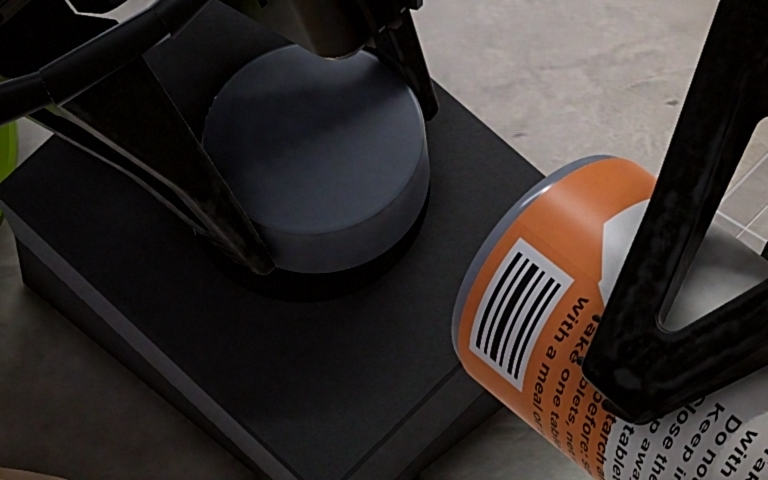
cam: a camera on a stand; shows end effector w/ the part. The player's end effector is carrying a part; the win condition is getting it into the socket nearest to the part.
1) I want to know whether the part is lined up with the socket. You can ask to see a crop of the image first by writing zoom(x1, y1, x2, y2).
zoom(90, 0, 530, 440)
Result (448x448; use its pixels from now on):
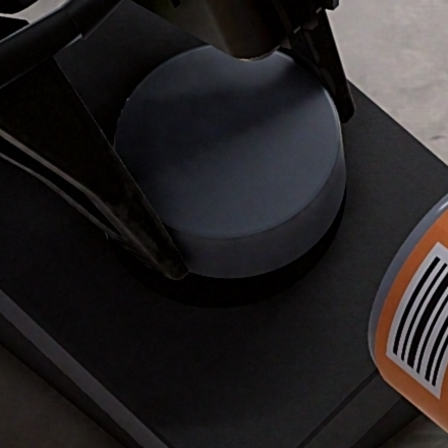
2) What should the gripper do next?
Swing the part's rear end 5 degrees closer to the camera, pivoting on its leading end. Shift the part 3.2 mm left. Then slide it straight in.
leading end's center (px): (234, 178)
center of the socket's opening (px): (222, 191)
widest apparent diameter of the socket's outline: 248 px
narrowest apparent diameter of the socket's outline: 225 px
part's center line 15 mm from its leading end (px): (227, 144)
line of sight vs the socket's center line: 24 degrees
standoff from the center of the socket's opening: 8.2 mm
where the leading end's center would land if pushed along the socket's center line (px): (237, 193)
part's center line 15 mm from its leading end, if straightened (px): (227, 150)
